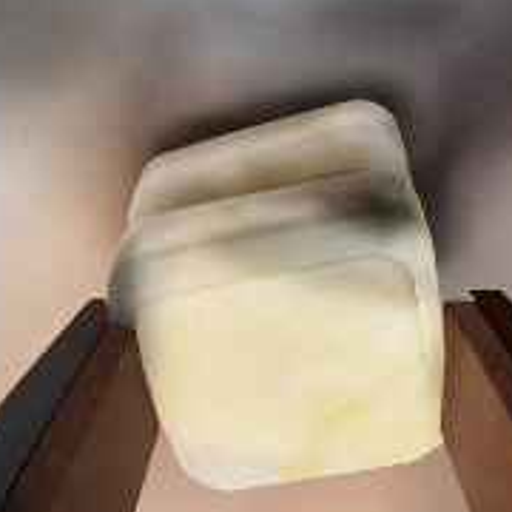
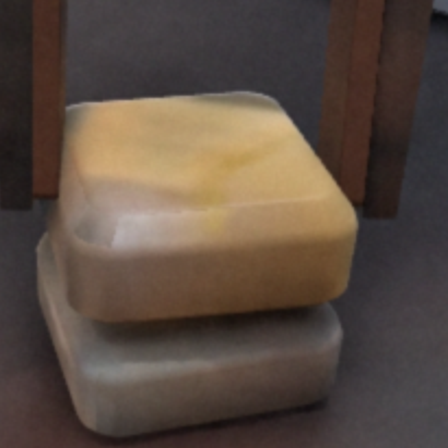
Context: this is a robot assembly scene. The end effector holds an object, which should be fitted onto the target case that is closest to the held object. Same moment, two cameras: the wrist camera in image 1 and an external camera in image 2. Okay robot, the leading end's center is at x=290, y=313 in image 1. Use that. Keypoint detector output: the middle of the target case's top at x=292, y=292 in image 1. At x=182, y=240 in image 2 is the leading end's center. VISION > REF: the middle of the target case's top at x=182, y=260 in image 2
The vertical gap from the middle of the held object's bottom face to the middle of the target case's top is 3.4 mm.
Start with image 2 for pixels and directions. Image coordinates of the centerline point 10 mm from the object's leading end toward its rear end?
x=187, y=171
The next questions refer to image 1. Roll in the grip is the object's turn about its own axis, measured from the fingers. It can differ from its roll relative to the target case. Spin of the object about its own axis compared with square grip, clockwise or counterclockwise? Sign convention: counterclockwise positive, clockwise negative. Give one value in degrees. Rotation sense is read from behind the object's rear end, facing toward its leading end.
12
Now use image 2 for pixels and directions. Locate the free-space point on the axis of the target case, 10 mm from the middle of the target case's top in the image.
x=187, y=194
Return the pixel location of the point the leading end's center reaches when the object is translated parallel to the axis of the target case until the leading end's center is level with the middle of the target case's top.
x=181, y=262
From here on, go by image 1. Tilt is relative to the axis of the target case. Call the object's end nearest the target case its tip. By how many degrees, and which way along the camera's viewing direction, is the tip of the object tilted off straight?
3° away from the camera
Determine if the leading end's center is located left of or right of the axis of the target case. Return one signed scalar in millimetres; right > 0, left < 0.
-0.2
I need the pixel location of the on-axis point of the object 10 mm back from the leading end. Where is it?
x=291, y=368
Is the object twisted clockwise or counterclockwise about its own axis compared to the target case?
Clockwise
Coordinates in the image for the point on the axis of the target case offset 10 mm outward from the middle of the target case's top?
x=292, y=346
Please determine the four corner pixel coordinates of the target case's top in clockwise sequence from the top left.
x=128, y=222, x=387, y=153, x=434, y=356, x=219, y=402
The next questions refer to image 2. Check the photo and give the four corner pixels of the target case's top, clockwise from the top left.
x=44, y=212, x=252, y=184, x=340, y=314, x=98, y=352
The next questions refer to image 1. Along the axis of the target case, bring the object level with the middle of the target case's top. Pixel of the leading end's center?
x=290, y=296
